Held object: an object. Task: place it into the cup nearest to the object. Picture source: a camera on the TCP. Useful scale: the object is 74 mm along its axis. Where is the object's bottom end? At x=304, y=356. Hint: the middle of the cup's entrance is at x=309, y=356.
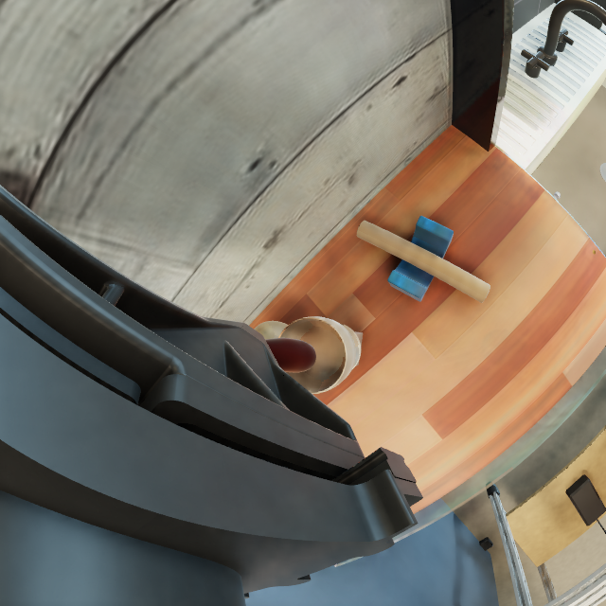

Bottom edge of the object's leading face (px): x=306, y=371
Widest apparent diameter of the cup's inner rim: 74 px
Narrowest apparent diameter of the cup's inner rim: 68 px
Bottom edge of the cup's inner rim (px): x=317, y=391
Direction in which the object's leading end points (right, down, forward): [0.49, 0.20, 0.85]
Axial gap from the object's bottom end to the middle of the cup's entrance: 2.5 mm
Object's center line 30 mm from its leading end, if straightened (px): x=281, y=362
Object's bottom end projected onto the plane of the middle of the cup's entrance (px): x=305, y=356
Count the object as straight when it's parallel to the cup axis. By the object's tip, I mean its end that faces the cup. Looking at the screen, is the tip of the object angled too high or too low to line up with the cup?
Too low
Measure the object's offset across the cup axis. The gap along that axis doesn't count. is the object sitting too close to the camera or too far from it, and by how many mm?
too far from the camera, 2.2 mm
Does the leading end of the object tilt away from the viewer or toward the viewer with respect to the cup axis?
Toward
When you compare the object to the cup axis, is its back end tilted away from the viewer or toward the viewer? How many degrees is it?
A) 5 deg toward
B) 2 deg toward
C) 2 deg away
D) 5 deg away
D
